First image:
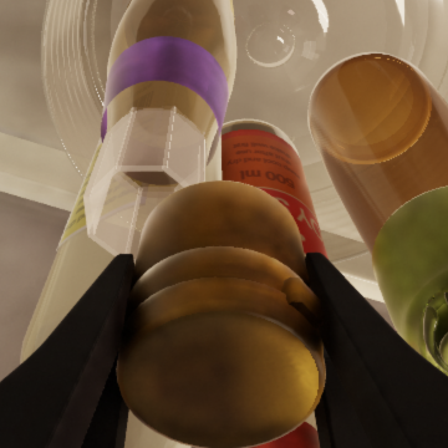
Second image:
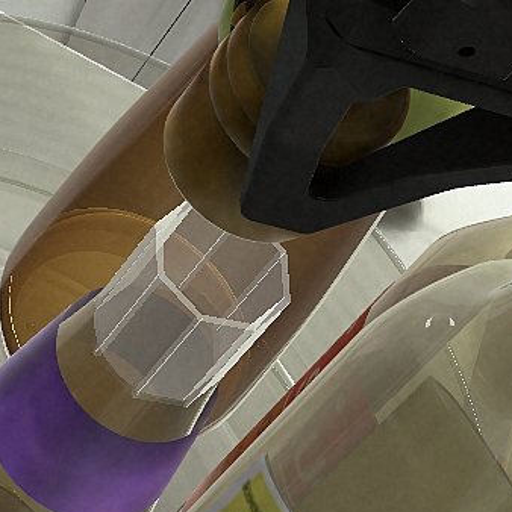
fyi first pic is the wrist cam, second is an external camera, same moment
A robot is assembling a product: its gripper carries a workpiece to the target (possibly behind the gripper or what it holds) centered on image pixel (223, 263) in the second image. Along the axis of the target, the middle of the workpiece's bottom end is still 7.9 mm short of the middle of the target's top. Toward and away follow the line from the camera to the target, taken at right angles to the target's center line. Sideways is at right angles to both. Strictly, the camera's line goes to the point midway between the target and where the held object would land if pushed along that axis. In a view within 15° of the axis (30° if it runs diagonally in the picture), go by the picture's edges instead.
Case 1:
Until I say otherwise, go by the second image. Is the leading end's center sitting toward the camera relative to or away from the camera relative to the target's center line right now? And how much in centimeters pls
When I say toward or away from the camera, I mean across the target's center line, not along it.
Away, 1.49 cm
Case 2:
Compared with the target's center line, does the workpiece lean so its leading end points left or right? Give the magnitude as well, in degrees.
Left, 1 deg
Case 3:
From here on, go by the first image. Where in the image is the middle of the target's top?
(144, 216)
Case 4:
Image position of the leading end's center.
(220, 246)
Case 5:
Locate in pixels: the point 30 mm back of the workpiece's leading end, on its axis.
(220, 368)
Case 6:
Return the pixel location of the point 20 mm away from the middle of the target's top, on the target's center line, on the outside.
(132, 280)
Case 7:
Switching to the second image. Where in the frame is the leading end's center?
(245, 164)
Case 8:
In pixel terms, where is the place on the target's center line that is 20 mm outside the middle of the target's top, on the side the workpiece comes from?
(271, 206)
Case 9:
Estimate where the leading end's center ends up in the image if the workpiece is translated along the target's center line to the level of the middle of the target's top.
(227, 186)
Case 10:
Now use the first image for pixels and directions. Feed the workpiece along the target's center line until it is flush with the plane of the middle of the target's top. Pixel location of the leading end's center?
(220, 223)
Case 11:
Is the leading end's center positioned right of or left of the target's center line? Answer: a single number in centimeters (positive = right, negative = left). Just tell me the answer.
1.71
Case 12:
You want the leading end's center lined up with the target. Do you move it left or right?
Left
